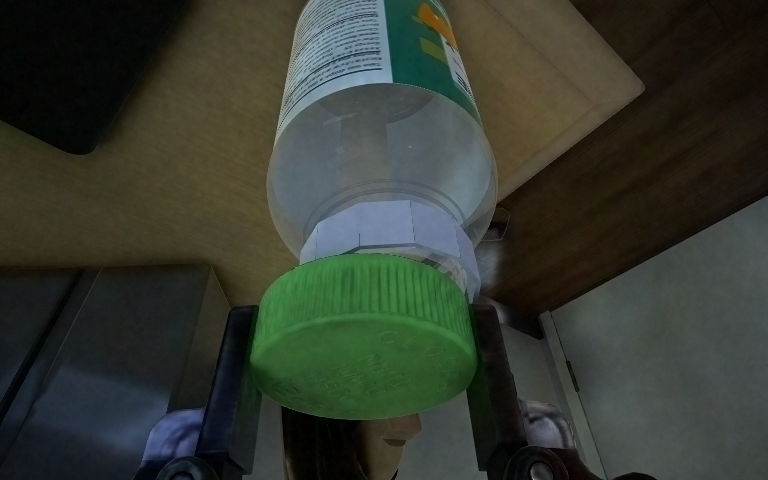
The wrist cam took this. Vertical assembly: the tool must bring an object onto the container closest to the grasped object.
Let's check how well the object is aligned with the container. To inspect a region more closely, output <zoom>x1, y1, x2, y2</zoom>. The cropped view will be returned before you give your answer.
<zoom>120, 50, 550, 480</zoom>
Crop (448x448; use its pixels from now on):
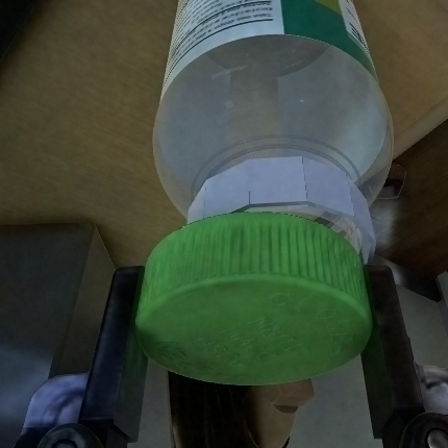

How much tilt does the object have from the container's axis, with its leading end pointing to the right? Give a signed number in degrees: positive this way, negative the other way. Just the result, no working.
0.8

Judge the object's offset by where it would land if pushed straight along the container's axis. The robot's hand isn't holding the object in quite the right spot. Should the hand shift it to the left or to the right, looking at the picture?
It should shift it to the right.

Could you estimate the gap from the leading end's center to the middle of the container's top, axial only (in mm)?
3 mm

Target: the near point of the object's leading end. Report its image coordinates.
(249, 210)

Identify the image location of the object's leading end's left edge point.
(147, 283)

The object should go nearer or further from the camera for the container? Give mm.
Nearer, 3 mm.

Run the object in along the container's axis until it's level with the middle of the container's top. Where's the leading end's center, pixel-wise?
(254, 269)

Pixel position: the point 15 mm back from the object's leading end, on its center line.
(254, 329)

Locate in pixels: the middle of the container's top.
(280, 262)

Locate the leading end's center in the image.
(254, 279)

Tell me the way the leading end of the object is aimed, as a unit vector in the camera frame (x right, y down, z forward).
[-0.03, -0.74, 0.67]
